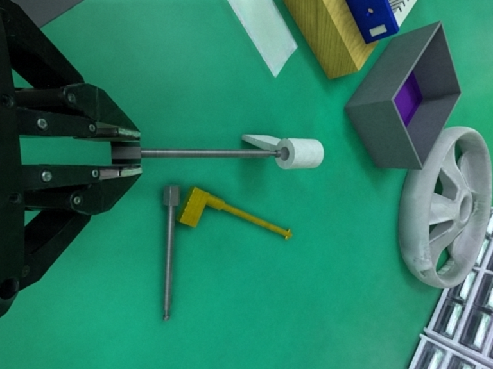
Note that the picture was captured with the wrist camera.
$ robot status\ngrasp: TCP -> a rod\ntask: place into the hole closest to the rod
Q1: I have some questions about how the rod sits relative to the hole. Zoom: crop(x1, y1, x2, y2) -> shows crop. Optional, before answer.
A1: crop(230, 110, 330, 210)
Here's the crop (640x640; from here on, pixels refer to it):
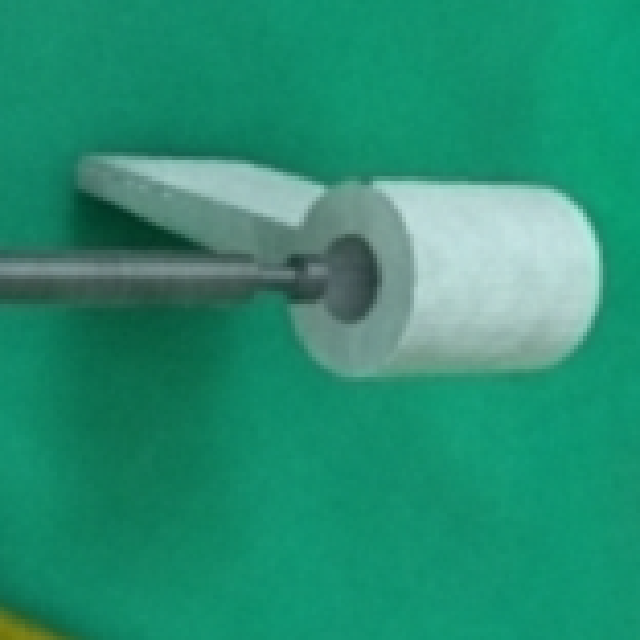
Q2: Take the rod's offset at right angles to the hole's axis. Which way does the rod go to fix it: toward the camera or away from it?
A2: Away from the camera, 1.7 mm.
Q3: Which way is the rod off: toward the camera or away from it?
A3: Toward the camera, 1.7 mm.
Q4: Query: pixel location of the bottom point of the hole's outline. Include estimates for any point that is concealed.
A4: (348,324)
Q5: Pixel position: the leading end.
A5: (319,279)
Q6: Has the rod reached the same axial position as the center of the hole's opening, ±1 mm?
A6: no
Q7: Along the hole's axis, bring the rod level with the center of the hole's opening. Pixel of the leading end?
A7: (358,279)
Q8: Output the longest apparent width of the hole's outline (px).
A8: 91
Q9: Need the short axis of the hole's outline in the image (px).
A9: 60
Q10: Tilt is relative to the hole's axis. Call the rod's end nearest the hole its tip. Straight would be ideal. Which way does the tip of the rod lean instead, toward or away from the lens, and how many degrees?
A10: Toward the lens, 7.1°
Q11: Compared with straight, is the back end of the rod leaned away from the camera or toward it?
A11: Away from the camera
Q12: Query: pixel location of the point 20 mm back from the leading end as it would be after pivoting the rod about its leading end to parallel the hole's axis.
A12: (186,279)
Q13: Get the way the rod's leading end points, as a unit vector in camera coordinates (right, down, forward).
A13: [0.89, -0.05, 0.45]
